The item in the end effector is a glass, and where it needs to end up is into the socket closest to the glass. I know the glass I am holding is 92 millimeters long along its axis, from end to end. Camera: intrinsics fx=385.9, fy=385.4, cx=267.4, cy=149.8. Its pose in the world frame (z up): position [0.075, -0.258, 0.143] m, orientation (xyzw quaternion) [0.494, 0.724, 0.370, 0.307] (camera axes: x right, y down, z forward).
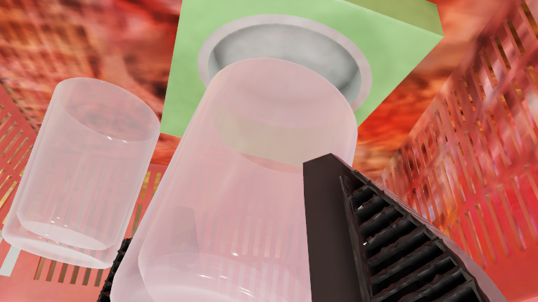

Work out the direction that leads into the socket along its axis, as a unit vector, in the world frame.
[0.00, 0.00, -1.00]
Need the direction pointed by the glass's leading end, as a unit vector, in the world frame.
[0.21, 0.22, -0.95]
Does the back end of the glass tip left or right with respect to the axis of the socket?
left
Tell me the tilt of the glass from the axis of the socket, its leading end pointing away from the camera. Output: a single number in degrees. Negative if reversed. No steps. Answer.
16
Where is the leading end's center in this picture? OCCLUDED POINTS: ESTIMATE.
(279, 121)
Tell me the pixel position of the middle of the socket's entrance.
(284, 80)
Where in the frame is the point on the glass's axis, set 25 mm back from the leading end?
(266, 161)
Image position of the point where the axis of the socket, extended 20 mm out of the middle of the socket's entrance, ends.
(282, 116)
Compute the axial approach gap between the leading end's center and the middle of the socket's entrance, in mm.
23.1
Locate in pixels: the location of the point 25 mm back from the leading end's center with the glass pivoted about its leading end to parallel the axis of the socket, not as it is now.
(275, 174)
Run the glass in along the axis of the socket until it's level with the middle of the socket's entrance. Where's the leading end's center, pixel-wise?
(283, 80)
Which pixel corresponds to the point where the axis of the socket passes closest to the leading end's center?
(281, 121)
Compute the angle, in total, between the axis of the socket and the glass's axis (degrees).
18
